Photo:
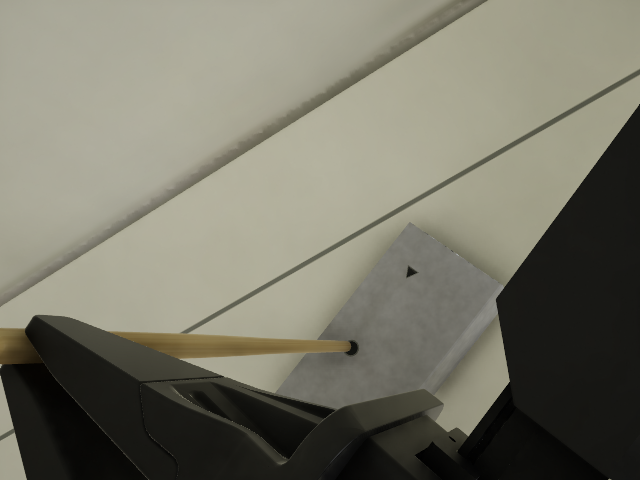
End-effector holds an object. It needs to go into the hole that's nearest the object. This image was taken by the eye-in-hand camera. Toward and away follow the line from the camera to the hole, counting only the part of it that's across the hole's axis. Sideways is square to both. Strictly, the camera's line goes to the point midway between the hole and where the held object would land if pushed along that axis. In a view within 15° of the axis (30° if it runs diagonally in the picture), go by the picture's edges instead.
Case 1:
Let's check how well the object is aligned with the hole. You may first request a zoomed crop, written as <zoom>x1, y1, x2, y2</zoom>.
<zoom>290, 300, 390, 400</zoom>
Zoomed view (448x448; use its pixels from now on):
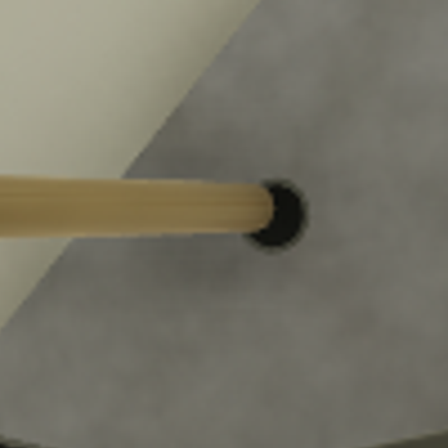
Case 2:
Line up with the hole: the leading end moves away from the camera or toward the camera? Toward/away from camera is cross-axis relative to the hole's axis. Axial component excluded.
Toward
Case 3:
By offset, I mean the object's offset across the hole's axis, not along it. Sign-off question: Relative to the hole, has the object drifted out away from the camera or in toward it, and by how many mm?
Out away from the camera, 1.6 mm
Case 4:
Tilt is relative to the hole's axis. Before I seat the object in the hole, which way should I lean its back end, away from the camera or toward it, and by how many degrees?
Away from the camera, by 5.4 degrees.
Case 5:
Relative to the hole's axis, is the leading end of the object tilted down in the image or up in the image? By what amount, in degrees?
8.9 degrees up
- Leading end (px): [253, 207]
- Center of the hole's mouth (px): [273, 215]
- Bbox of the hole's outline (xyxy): [244, 184, 303, 247]
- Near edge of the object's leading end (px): [273, 217]
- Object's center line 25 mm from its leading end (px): [167, 207]
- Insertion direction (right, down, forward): [0.38, 0.33, 0.87]
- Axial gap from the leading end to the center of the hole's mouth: 2.1 mm
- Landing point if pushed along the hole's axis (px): [260, 211]
